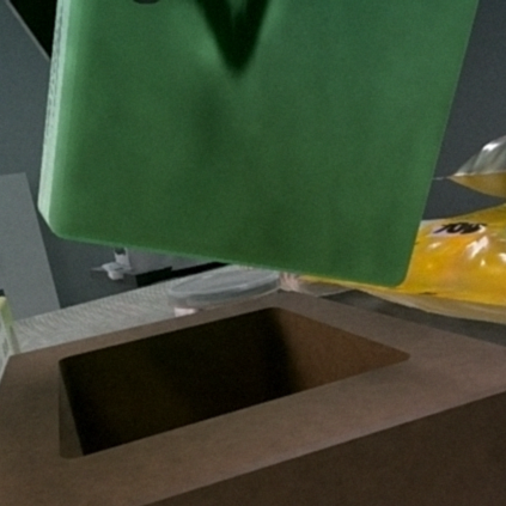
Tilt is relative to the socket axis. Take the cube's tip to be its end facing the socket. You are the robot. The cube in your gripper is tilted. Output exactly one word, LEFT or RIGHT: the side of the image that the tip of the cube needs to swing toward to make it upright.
RIGHT

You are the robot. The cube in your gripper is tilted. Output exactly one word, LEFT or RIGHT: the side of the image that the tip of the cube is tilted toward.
LEFT

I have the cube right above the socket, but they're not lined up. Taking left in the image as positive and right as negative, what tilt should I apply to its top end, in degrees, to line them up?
20.0°

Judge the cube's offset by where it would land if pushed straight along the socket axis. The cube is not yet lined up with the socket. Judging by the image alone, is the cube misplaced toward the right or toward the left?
Toward the right

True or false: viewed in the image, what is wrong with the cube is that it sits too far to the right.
True

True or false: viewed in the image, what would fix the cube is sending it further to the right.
False
